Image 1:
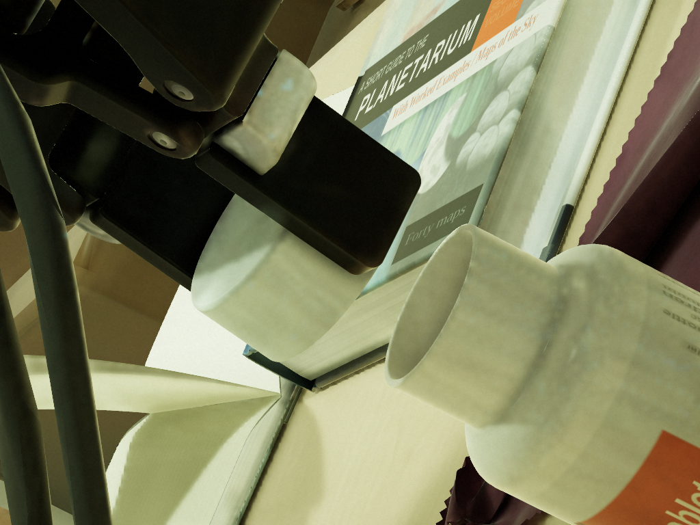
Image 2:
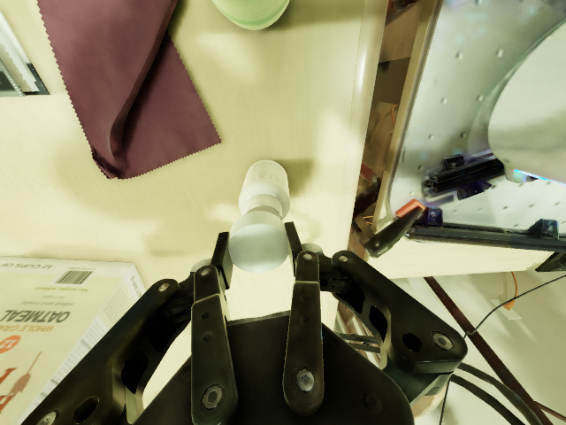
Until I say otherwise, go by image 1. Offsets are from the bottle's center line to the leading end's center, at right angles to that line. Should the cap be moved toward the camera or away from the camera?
toward the camera

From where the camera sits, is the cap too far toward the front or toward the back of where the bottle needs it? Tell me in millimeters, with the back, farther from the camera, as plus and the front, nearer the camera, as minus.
+2 mm

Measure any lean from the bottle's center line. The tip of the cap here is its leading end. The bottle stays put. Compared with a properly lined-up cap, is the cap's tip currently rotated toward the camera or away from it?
The tip is rotated 4° away from the camera.

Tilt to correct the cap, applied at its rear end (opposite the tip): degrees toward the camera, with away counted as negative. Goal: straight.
-4°

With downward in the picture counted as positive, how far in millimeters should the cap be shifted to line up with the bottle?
-1 mm

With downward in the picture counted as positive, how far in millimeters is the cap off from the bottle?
+1 mm

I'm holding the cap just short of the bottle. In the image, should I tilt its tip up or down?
Up
